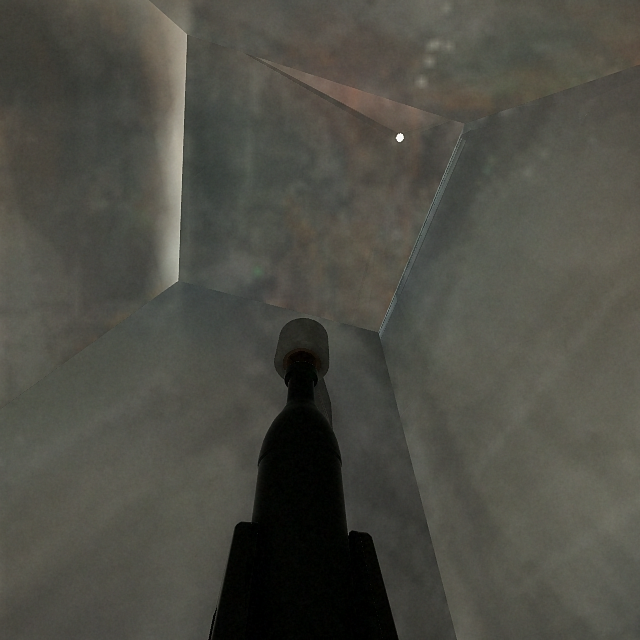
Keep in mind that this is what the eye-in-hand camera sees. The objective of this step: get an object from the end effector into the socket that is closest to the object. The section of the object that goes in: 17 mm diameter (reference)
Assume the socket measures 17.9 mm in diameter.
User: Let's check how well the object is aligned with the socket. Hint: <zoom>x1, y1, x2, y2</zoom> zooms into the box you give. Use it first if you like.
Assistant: <zoom>160, 300, 390, 530</zoom>
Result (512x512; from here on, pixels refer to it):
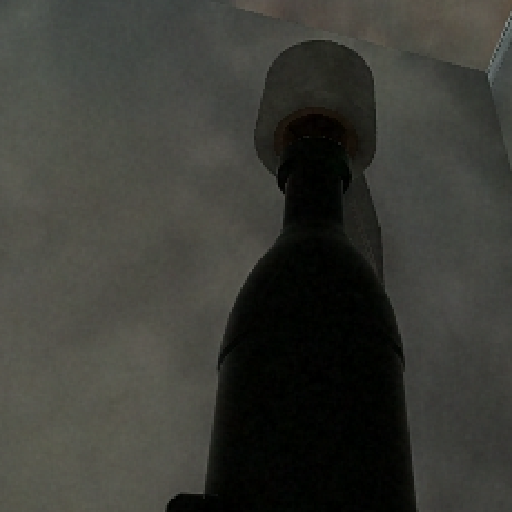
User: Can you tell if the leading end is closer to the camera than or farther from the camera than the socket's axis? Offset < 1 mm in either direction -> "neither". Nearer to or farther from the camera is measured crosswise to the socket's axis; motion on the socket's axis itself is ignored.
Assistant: closer
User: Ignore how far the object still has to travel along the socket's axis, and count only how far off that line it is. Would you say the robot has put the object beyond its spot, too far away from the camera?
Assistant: No
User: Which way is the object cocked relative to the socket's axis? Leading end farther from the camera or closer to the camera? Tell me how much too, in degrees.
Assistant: 6° closer
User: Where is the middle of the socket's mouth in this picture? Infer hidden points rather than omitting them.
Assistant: (315, 142)
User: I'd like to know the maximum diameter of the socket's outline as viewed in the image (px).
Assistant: 69
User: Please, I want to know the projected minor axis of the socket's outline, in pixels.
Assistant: 56
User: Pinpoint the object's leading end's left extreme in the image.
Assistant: (277, 159)
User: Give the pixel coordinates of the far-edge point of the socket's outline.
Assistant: (313, 170)
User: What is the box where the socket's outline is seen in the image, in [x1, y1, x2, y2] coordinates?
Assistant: [281, 114, 350, 170]
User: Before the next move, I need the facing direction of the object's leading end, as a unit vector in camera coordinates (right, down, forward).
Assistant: [-0.04, -0.57, 0.82]
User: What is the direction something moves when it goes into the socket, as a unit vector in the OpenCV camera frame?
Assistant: [-0.01, -0.47, 0.88]
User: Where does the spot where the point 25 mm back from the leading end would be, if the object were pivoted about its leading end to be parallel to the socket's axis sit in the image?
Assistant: (308, 239)
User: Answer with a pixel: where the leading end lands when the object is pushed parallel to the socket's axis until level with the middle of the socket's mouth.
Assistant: (317, 122)
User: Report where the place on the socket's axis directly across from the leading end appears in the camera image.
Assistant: (312, 182)
